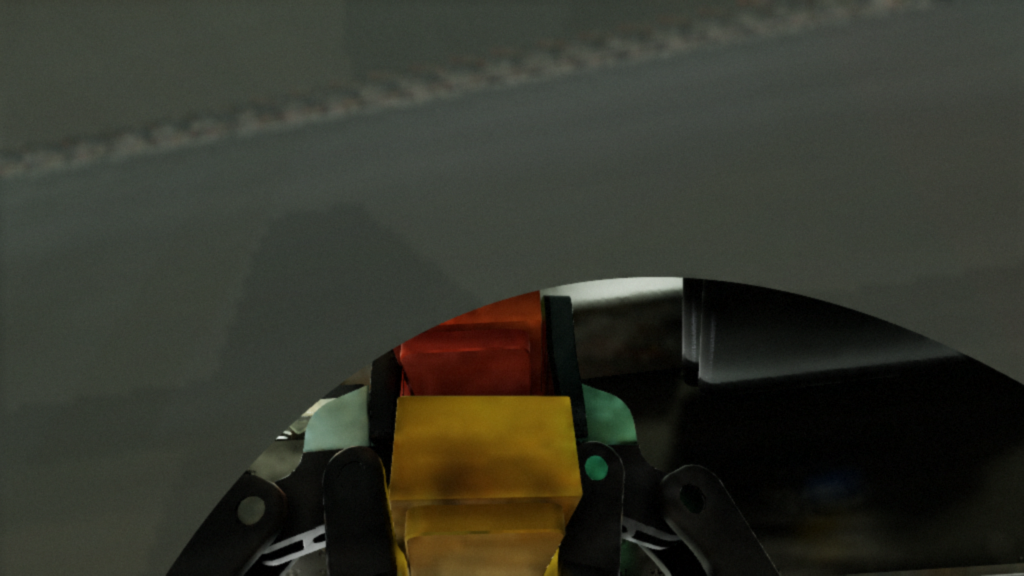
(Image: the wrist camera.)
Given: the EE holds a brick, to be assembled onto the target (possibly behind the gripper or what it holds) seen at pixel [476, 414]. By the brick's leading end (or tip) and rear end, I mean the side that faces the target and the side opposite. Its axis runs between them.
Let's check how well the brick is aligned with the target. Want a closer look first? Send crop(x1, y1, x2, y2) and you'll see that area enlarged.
crop(280, 256, 600, 576)
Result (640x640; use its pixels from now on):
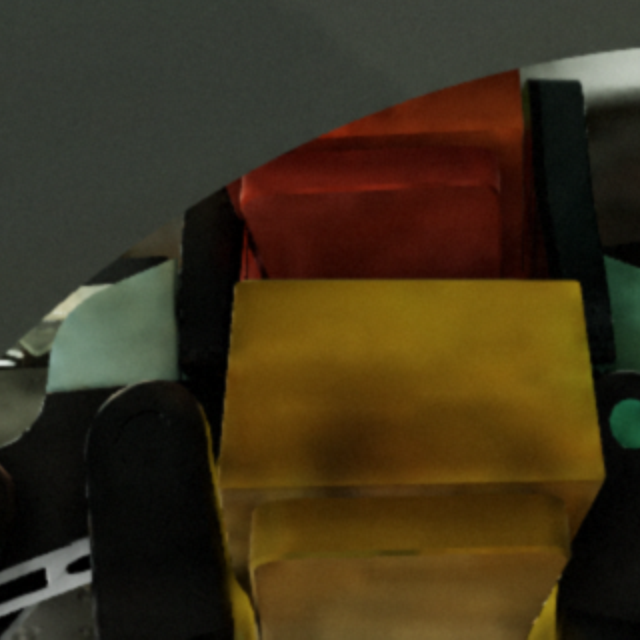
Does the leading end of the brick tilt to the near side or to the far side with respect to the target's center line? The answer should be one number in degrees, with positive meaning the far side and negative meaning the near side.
2
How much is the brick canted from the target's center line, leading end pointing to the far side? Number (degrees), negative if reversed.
2
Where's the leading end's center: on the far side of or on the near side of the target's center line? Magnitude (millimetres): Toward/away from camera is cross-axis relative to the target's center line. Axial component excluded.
0.3 mm to the far side
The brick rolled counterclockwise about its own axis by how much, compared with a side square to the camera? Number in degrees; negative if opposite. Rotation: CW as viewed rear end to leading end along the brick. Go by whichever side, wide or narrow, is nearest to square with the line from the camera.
-3
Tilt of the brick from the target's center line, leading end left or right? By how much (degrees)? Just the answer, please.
1° left
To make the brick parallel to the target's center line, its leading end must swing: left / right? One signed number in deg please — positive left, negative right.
-1
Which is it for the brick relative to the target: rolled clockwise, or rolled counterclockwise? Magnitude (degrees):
8° clockwise
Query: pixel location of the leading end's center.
(392, 417)
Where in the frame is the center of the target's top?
(393, 317)
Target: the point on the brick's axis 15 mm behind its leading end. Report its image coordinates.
(395, 555)
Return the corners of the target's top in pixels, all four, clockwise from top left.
(230, 194), (503, 180), (509, 405), (315, 414)
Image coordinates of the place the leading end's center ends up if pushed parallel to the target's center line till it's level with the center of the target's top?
(393, 319)
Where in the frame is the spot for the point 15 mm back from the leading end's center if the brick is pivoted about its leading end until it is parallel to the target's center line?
(391, 557)
